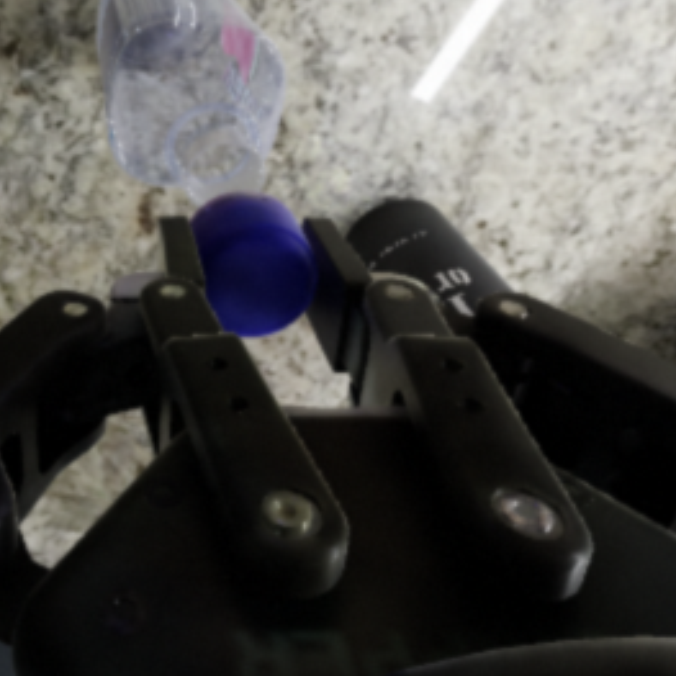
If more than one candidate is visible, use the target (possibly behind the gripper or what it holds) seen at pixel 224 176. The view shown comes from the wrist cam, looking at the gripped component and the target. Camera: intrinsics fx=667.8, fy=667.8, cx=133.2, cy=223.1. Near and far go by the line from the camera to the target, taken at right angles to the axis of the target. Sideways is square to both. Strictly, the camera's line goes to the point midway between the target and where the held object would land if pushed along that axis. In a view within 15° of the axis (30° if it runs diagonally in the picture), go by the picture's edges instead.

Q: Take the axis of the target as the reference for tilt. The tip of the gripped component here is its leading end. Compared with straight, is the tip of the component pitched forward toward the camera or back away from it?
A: The tip is pitched back away from the camera.
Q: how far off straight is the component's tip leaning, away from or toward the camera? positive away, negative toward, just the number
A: +9.3°
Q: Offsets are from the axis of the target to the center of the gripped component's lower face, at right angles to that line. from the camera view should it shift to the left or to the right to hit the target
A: to the right
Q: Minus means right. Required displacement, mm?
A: -3.3 mm
